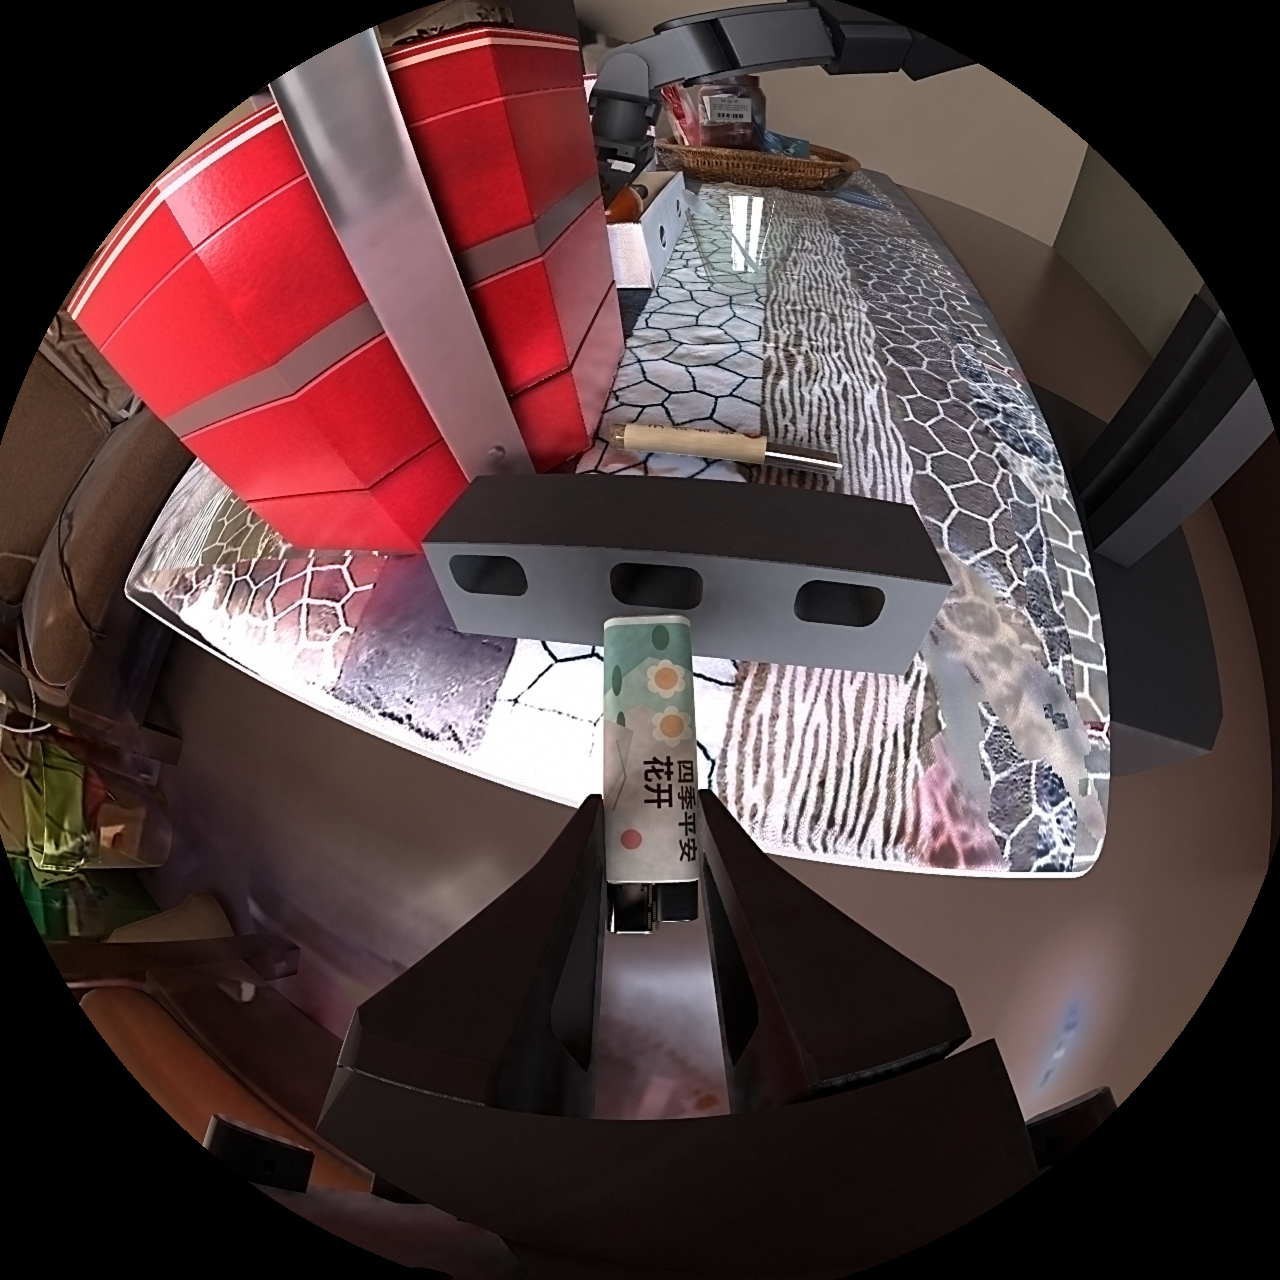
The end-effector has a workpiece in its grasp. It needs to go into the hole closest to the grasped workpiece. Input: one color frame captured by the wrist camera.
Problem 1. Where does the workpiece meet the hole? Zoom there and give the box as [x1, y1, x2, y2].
[300, 350, 840, 890]
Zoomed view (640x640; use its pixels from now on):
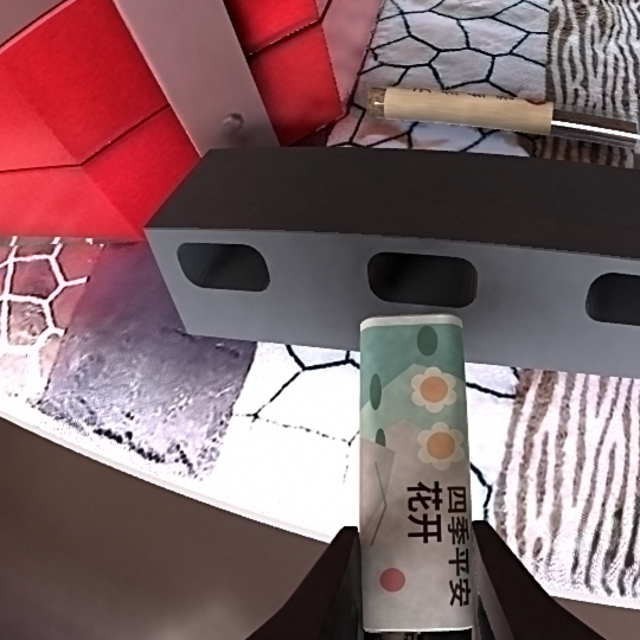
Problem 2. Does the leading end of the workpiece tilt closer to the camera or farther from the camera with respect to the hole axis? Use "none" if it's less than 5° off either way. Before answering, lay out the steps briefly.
If it were straight, the workpiece would be seen about 47° from end-on
It's seen about 67° from end-on
Its rear end leans 67 - 47 = 20° farther from the camera, so its leading end points closer to the camera
Final answer: closer
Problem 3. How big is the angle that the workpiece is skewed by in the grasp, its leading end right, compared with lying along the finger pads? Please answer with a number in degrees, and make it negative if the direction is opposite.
1
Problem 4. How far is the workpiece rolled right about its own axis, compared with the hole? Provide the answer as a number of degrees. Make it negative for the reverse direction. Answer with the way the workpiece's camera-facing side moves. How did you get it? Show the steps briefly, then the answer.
Across its leading end, its midline runs from (361, 325) to (461, 322)
Matched to the hole, that would run from (361, 326) to (461, 321)
So it's rolled about 1° right
Final answer: 1
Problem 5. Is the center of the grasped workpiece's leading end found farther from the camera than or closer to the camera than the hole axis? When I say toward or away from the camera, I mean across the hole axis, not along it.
closer
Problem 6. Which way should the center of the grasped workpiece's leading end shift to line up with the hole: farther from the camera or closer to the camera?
farther
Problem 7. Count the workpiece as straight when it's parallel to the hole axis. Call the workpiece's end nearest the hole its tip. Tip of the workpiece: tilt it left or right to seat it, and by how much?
Right by 13°
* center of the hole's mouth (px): (422, 280)
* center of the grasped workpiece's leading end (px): (411, 323)
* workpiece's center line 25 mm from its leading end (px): (413, 429)
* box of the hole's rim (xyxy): [367, 252, 478, 307]
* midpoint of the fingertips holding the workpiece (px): (415, 545)
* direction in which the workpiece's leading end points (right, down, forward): [-0.02, -0.93, 0.36]
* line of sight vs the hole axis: 42°
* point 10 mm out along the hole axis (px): (416, 307)
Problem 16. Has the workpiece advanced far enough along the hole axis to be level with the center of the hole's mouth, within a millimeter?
no
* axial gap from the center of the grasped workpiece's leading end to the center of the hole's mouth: 18.4 mm
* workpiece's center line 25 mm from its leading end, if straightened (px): (391, 411)
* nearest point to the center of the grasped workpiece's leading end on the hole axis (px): (411, 331)
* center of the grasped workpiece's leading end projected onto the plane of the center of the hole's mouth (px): (422, 272)
